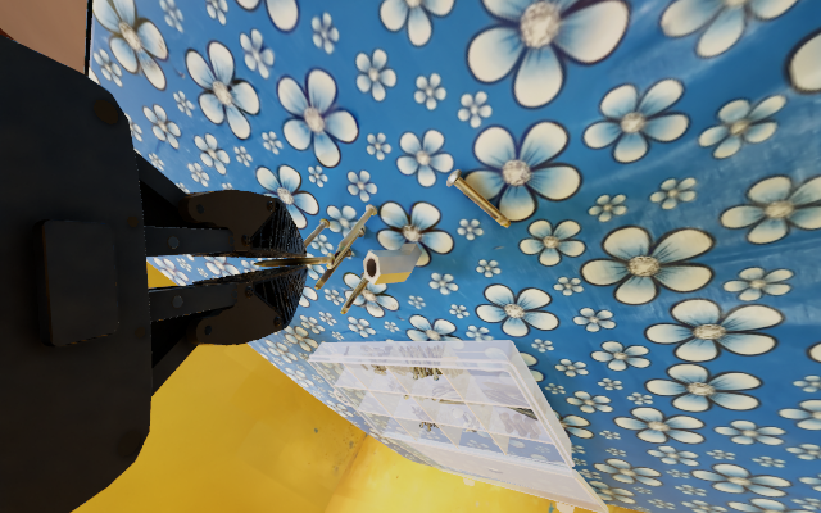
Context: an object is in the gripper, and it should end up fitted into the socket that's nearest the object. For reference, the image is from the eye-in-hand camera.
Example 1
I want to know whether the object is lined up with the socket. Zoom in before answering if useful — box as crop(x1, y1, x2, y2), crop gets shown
crop(260, 200, 390, 330)
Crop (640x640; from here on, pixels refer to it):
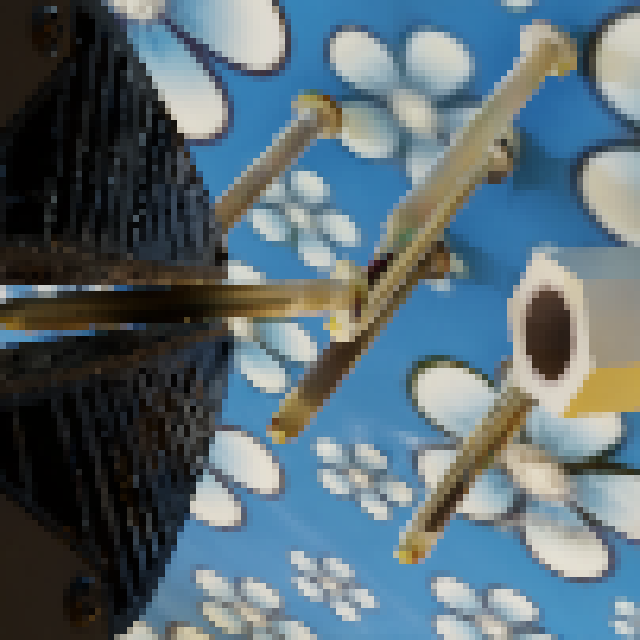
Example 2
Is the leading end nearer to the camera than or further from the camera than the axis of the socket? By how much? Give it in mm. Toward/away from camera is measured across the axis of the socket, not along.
Further, 1.6 mm
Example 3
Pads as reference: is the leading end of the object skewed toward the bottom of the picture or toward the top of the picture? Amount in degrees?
0 deg
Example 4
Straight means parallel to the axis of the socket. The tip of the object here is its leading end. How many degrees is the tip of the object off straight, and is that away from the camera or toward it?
4°, toward the camera
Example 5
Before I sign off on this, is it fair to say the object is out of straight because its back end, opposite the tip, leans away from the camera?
Yes
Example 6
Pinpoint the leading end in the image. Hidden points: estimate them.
x=363, y=292
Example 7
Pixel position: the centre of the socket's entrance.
x=548, y=334
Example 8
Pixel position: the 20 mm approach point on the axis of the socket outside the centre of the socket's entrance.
x=419, y=343
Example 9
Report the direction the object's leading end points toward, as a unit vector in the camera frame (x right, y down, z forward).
[0.83, -0.05, 0.56]
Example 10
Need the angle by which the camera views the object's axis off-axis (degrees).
69 deg
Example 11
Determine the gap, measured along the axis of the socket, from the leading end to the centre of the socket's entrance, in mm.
27.0 mm
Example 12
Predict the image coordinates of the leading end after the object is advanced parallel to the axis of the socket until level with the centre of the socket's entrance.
x=539, y=284
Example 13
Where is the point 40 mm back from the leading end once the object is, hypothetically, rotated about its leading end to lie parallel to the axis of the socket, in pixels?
x=43, y=308
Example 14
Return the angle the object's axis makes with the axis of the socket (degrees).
4 deg
